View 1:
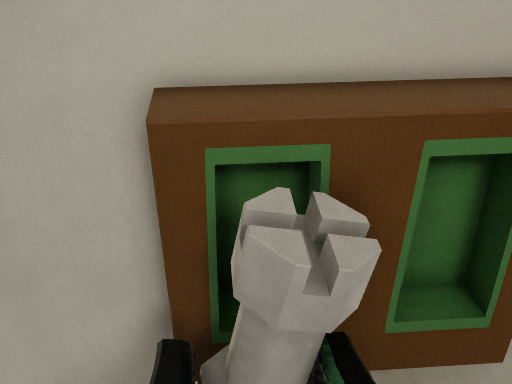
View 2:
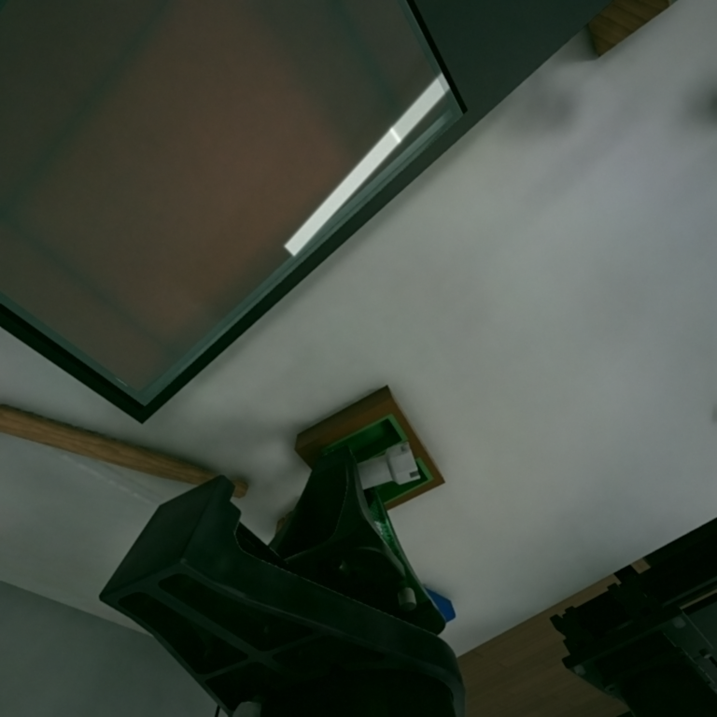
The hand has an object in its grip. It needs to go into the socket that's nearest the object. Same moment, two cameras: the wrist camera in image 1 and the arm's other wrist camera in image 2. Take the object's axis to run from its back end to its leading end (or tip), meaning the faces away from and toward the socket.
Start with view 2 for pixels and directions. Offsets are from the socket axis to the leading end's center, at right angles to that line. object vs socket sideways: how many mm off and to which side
4.1 mm, right

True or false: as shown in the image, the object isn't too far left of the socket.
True

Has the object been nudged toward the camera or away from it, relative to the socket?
Toward it

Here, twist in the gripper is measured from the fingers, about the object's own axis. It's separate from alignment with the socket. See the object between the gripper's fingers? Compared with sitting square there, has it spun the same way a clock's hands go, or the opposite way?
It has spun the same way as a clock's hands, by 9.9°.

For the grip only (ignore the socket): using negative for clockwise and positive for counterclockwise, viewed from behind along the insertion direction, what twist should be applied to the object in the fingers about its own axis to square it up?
9.9°

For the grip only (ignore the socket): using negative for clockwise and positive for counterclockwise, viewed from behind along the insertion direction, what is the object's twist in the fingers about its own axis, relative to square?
-9.9°

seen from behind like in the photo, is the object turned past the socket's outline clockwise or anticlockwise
clockwise
